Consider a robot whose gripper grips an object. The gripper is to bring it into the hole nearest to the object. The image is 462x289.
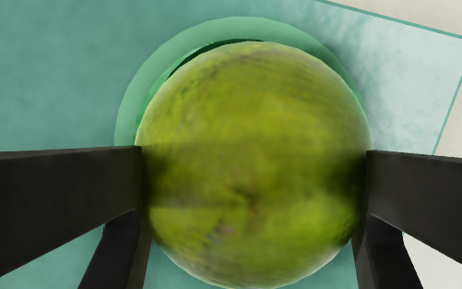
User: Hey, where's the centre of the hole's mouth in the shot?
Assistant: [238, 154]
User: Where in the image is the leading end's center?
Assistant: [251, 165]
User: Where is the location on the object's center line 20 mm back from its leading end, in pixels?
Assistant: [245, 208]
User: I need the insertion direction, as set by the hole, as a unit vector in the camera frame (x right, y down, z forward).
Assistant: [0.09, -0.26, 0.96]
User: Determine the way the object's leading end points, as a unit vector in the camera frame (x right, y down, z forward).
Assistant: [0.09, -0.31, 0.95]
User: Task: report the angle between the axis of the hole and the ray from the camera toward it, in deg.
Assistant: 15.3°
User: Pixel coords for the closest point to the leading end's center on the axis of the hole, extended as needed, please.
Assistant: [234, 166]
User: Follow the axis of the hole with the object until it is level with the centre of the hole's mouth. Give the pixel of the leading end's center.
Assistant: [254, 153]
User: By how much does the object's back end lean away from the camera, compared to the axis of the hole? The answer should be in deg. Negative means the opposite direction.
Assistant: +2.8
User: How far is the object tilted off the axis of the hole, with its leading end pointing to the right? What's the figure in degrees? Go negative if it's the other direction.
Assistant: -1.0
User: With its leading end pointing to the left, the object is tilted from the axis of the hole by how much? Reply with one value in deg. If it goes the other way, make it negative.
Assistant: +1.0
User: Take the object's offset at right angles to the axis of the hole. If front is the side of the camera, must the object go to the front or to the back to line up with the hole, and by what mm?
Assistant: To the back, 0.9 mm.
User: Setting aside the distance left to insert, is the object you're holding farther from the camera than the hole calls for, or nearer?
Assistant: Nearer
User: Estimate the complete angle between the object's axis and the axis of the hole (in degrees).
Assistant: 3.0°
